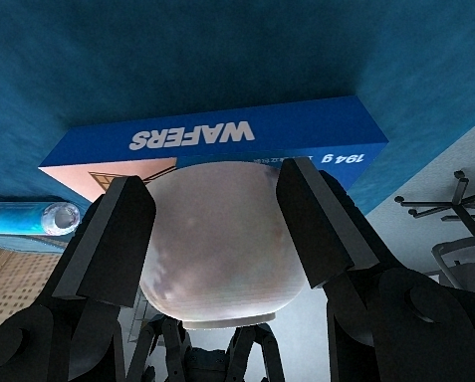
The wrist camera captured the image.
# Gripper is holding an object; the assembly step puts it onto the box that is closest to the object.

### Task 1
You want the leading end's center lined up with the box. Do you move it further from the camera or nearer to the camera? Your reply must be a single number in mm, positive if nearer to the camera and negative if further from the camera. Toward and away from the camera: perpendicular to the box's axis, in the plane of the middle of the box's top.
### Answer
-8.4
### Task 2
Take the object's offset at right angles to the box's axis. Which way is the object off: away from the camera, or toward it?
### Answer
toward
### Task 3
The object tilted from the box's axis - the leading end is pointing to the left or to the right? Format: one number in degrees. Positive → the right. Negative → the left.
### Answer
-8
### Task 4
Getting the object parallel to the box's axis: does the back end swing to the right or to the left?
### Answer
Left
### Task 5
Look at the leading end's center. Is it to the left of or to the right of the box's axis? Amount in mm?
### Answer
13.5 mm right
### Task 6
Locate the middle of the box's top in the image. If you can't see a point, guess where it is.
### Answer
(203, 198)
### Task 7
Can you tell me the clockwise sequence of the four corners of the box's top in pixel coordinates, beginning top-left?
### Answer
(35, 167), (392, 140), (323, 221), (124, 223)
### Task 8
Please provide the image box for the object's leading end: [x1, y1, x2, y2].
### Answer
[131, 161, 304, 241]
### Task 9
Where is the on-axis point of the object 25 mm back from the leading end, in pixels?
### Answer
(222, 252)
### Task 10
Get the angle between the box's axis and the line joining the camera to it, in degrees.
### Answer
60
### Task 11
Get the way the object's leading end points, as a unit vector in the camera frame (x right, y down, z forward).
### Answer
[-0.08, -0.84, 0.54]
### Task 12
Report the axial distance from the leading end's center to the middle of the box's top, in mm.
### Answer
18.7
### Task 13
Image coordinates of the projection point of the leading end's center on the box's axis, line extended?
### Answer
(200, 219)
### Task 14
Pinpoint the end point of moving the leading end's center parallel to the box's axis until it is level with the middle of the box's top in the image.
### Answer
(220, 195)
